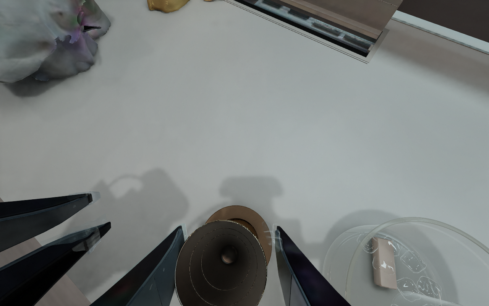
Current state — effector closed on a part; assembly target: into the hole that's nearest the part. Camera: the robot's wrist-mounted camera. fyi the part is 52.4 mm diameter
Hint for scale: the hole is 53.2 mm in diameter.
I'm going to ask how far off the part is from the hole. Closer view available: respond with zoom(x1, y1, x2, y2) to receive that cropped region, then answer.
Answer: zoom(200, 190, 300, 290)
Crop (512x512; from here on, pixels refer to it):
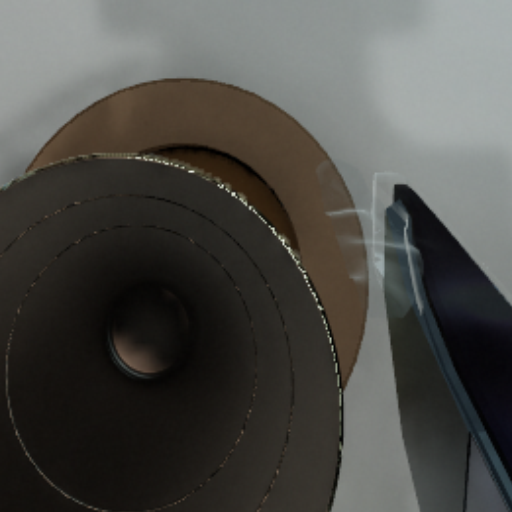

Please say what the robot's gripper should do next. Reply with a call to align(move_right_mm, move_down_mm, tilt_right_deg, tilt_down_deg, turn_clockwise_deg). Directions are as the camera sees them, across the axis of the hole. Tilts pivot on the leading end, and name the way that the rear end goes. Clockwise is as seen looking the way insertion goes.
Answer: align(-0.3, -0.8, -1, 0, 0)
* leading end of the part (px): (180, 277)
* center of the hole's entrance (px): (179, 273)
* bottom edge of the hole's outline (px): (177, 416)
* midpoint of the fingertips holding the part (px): (122, 228)
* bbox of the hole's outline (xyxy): [57, 143, 302, 416]
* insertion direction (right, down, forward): [0.02, 0.37, 0.93]
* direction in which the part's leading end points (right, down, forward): [0.01, 0.37, 0.93]

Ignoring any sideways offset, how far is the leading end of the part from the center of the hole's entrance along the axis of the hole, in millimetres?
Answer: Can't tell exactly when looking along the axis: roughly 0 to 4 mm. A side view would help.
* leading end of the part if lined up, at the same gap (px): (179, 273)
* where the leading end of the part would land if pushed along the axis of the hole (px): (181, 277)
